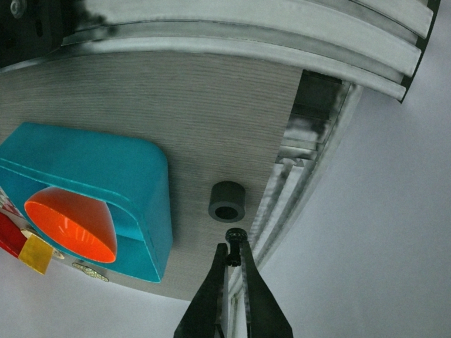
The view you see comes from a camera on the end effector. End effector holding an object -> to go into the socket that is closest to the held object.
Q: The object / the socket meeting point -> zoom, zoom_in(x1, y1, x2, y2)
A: zoom_in(180, 180, 280, 280)
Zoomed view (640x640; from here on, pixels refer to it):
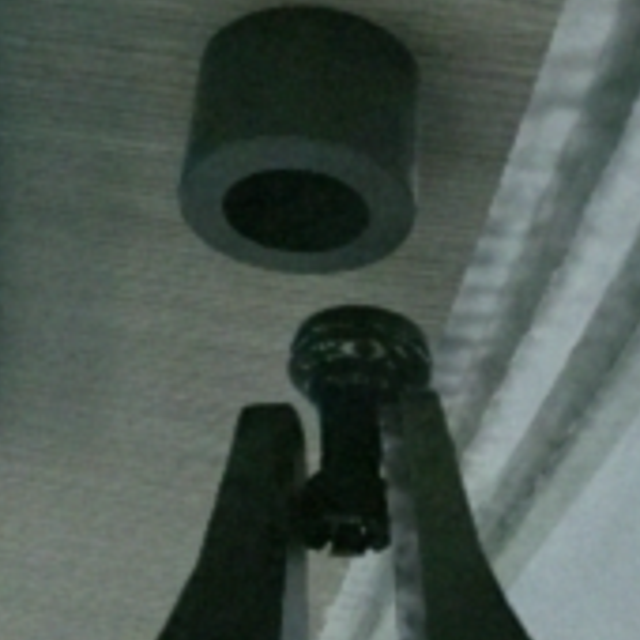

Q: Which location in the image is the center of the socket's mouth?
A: [295, 212]

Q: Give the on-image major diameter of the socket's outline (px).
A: 148

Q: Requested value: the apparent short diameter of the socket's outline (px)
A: 83

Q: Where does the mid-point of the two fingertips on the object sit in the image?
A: [345, 474]

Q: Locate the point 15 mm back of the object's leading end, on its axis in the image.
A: [352, 446]

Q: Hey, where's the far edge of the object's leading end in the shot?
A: [356, 381]

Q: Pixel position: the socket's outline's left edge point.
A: [221, 206]

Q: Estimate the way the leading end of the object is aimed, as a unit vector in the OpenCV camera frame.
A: [0.11, -0.61, 0.79]

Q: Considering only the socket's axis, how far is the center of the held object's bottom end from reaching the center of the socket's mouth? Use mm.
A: 17.1 mm

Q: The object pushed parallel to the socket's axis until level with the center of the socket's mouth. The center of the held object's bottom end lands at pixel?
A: [369, 230]

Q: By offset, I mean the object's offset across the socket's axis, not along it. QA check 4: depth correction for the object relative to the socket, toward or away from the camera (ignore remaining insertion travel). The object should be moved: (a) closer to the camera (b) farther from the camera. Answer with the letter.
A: a

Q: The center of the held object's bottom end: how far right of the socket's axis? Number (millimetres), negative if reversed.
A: 9.7

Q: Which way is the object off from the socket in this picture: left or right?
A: right

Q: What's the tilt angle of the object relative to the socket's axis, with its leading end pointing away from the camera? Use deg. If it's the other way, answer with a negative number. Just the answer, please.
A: 6.0

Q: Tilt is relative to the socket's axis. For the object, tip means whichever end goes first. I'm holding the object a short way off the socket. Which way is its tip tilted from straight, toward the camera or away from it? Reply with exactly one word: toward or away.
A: away
